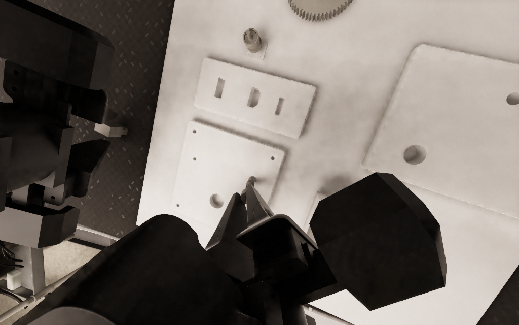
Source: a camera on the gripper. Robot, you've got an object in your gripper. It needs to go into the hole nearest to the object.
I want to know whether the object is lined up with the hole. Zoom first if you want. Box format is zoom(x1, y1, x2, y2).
zoom(210, 120, 310, 220)
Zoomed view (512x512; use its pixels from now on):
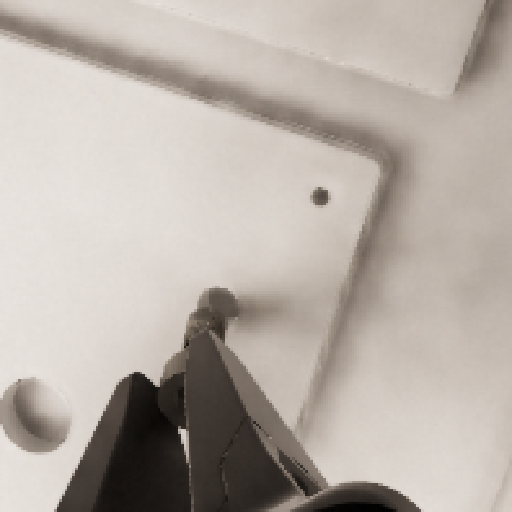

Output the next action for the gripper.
Tilt the object's back end 10° left and 14° up in the image, pivoting on its leading end. Shift the object 1 mm right and 2 mm up in the image. Then slide it straight in.

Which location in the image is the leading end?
(207, 323)

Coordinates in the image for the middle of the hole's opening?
(218, 308)

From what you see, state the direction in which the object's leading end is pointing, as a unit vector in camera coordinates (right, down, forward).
[0.05, -0.39, 0.92]

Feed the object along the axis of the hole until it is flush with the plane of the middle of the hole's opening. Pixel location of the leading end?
(212, 318)

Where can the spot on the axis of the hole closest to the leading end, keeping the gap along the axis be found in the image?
(213, 313)

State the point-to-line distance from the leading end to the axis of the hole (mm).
3
